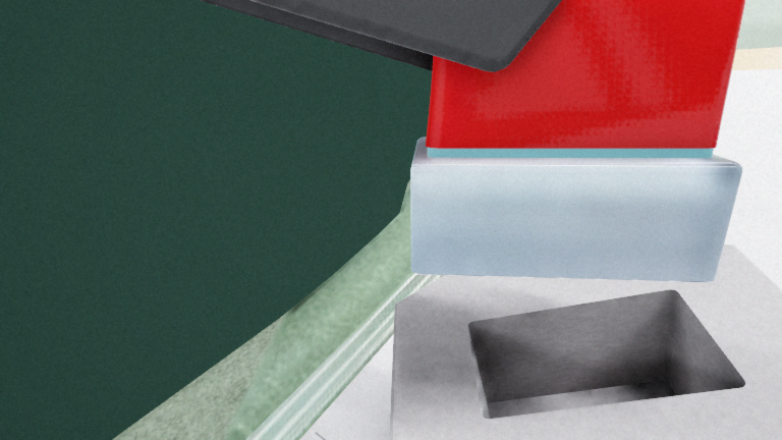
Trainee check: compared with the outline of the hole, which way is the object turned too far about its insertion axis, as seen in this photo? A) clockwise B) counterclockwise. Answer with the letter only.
A

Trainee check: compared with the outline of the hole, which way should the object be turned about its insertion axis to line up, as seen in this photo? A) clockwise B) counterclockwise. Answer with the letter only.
B

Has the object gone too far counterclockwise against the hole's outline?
No

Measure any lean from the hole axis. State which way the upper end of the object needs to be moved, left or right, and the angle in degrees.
Left, 9.9 degrees

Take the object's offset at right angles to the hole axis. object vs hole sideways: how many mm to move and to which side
6 mm, right

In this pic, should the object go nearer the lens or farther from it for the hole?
Farther

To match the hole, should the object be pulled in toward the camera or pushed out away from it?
Pushed out

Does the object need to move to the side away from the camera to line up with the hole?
Yes

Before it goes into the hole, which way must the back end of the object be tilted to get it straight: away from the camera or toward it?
The back end must be tilted 15.6° toward the camera.

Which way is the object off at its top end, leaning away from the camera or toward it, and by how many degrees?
Away from the camera, 15.6°
